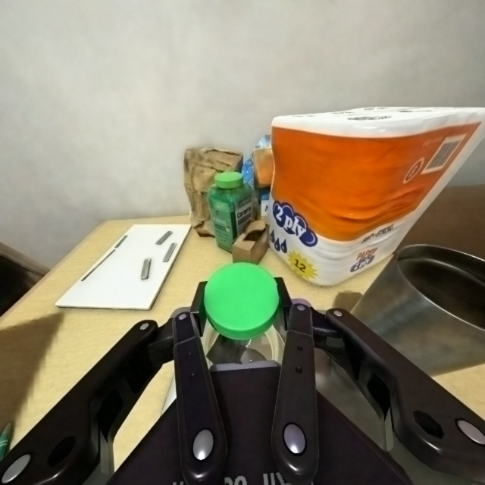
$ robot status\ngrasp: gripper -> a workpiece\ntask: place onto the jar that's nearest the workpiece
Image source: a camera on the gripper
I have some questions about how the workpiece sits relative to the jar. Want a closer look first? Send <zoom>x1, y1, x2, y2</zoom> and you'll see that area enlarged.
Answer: <zoom>120, 230, 370, 480</zoom>
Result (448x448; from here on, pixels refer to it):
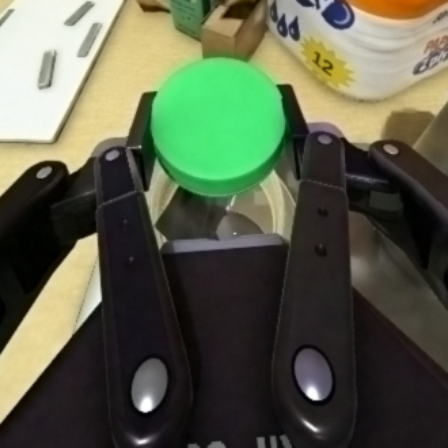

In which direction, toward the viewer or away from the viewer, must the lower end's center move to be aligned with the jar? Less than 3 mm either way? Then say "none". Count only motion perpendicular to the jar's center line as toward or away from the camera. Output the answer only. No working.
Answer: toward

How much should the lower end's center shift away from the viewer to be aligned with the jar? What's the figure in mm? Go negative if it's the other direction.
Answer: -27

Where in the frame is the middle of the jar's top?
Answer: (216, 195)

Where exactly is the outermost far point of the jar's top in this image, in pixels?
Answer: (212, 133)

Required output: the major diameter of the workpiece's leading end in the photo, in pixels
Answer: 132 px

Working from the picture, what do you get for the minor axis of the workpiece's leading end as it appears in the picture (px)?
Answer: 124 px

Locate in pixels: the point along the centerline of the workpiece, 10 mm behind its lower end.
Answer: (217, 112)

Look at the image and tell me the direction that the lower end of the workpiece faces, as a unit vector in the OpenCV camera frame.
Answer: [0.03, 0.76, 0.65]

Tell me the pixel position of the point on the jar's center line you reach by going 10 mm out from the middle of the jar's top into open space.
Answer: (215, 185)

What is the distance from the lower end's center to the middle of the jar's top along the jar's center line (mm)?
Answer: 5 mm

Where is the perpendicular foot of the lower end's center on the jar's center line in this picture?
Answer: (216, 190)

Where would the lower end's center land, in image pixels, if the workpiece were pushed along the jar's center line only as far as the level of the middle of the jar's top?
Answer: (219, 130)

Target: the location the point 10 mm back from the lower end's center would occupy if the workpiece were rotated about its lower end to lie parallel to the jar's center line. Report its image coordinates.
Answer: (217, 112)
